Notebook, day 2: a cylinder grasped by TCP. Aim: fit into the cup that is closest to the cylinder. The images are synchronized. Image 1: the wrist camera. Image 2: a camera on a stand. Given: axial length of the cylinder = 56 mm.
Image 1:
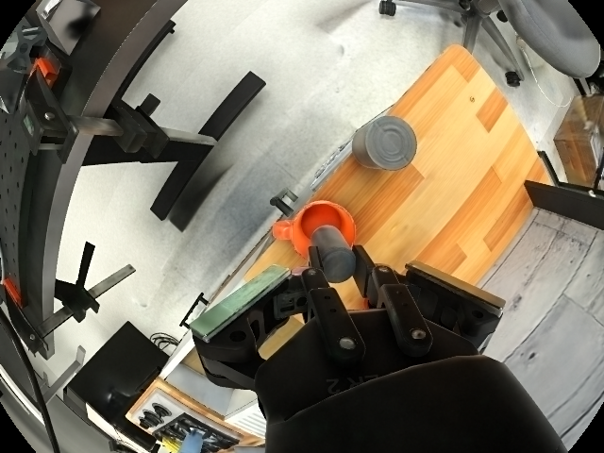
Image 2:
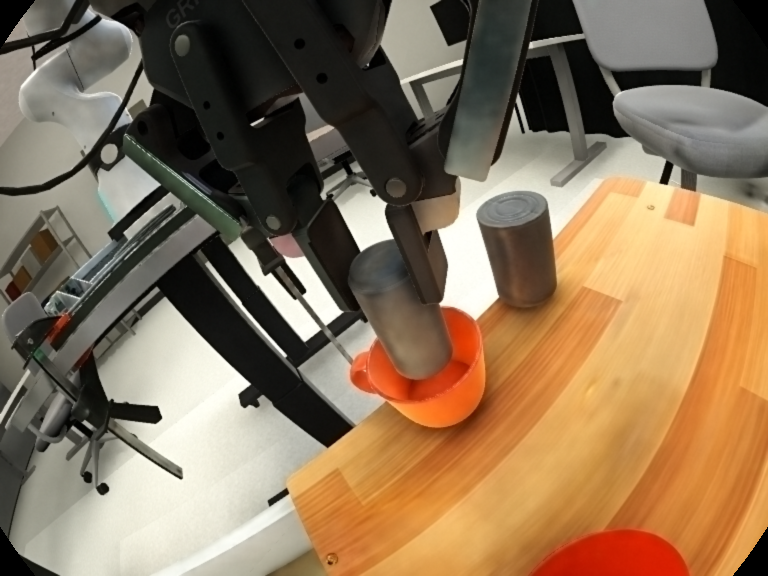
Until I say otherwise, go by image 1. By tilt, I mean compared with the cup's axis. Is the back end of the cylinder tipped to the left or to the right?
right

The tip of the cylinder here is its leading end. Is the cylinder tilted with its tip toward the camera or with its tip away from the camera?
It's tilted 2° with its tip toward the camera.

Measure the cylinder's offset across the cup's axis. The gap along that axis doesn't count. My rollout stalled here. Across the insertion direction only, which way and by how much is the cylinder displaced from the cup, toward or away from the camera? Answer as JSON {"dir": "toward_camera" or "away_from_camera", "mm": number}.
{"dir": "away_from_camera", "mm": 5}

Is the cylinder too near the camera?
No

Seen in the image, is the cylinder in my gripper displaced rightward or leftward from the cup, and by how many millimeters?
Rightward, 1 mm
